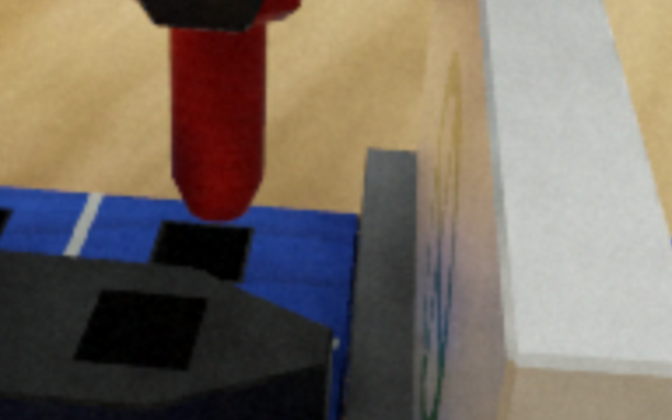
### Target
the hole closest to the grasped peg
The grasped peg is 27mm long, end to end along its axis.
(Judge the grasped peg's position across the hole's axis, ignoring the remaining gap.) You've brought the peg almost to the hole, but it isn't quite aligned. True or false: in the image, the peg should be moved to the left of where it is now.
True
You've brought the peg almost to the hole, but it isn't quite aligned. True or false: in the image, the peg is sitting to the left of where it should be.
False
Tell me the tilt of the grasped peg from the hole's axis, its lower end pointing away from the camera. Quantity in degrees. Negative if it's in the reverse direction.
-8
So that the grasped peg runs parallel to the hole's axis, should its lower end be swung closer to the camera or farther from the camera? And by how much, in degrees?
farther, 8°
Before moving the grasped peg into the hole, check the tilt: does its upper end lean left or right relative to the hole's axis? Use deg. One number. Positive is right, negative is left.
1
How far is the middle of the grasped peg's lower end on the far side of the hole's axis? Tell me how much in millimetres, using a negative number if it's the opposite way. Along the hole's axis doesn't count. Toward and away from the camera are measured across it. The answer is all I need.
5.7
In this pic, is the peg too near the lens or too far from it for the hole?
Too far
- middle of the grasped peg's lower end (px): (218, 211)
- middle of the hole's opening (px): (143, 328)
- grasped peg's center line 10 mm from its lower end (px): (218, 78)
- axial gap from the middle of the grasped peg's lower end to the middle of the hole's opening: 5.6 mm
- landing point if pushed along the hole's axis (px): (219, 273)
